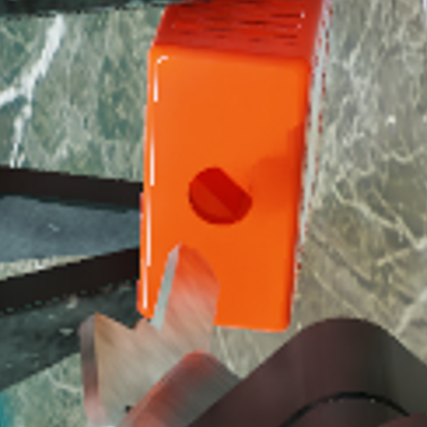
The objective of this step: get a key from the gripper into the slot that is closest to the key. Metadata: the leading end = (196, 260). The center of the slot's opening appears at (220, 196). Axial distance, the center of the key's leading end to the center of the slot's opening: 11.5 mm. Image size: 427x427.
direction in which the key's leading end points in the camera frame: [0.05, -0.36, 0.93]
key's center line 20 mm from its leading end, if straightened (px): (173, 346)
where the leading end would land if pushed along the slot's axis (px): (208, 216)
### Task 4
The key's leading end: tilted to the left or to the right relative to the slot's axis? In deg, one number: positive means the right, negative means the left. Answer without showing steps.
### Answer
-1
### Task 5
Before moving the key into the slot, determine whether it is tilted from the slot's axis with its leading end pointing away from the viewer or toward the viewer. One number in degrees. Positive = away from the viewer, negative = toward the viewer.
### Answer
8
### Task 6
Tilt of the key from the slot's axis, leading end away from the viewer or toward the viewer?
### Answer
away
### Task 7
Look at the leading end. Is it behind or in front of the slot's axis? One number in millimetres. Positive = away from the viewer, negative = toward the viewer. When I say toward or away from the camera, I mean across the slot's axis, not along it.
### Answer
3.3
